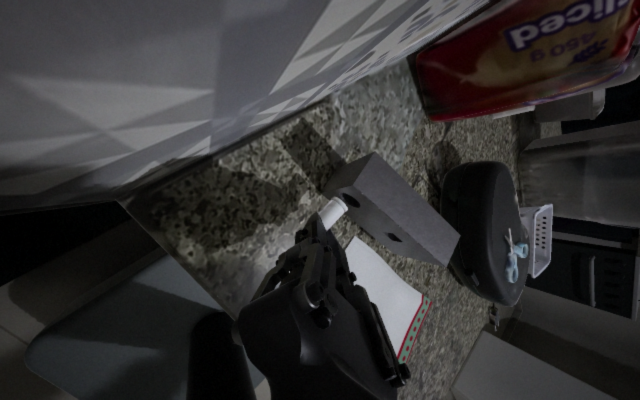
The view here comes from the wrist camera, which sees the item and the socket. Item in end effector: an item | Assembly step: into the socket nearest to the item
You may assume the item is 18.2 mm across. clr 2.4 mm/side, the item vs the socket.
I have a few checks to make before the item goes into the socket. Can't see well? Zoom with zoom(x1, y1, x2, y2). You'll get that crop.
zoom(300, 140, 400, 240)
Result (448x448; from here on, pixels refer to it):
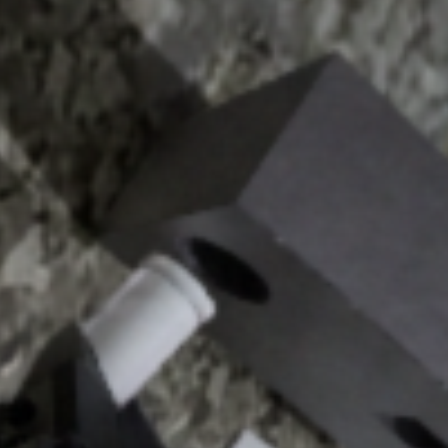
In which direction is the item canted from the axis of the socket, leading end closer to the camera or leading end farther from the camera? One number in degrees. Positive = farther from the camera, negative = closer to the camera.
-2.7
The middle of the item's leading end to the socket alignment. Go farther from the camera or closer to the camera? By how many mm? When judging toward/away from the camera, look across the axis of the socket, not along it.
Hard to tell from this view: probably between 11.0 mm closer and 1.0 mm farther. I'd look again from closer, or from another side.
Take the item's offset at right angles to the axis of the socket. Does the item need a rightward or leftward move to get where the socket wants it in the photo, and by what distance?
Rightward, 5.6 mm
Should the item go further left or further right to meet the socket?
right
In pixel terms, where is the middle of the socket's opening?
(222, 270)
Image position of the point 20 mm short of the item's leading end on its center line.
(117, 349)
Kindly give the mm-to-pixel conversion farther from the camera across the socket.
1.6
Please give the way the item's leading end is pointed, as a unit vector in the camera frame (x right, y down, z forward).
[0.69, -0.70, 0.20]
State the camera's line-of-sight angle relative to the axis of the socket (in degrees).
70.3 degrees
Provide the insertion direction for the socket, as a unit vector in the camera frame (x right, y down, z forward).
[0.56, -0.79, 0.26]
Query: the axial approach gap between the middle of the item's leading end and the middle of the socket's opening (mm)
6.6 mm
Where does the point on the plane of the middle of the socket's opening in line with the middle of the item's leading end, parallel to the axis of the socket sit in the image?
(198, 257)
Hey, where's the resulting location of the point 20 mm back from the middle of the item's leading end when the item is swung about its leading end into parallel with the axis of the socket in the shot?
(130, 359)
